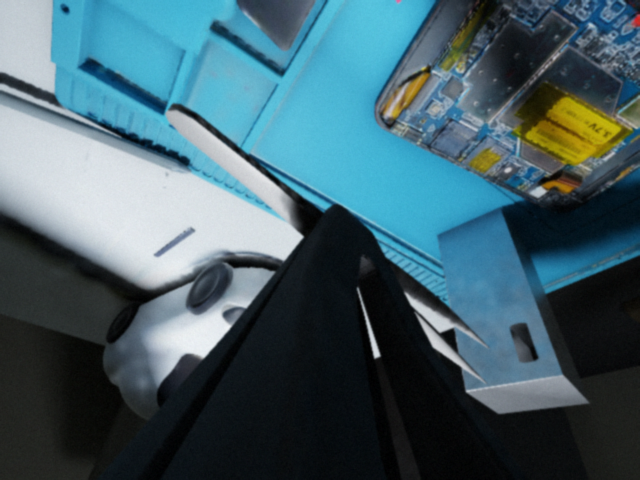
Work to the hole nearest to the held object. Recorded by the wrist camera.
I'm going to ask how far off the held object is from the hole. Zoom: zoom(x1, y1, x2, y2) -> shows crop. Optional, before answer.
zoom(400, 280, 600, 480)
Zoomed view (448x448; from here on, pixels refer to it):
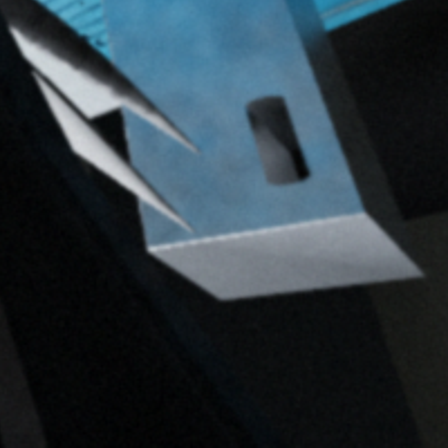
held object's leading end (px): [198, 191]
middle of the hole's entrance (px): [275, 139]
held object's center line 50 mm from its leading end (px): [43, 68]
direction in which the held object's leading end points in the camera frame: [0.68, 0.53, 0.52]
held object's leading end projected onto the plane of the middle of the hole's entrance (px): [226, 215]
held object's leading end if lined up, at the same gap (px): [249, 112]
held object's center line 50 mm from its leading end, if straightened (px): [43, 65]

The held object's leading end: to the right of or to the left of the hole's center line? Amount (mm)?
left, 12.8 mm

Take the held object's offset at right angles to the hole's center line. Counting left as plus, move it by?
-12.8 mm

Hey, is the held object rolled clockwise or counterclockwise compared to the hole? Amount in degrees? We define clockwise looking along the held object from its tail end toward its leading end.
clockwise, 17 degrees

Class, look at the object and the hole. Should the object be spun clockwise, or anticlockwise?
anticlockwise

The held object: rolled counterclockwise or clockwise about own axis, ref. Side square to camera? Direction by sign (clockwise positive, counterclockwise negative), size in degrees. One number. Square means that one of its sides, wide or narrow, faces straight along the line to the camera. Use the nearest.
-34

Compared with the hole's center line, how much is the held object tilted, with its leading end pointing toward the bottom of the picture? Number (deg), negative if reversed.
0

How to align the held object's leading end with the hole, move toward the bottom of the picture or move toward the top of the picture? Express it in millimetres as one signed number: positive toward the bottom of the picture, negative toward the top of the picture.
-10.1

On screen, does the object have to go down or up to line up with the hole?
Up
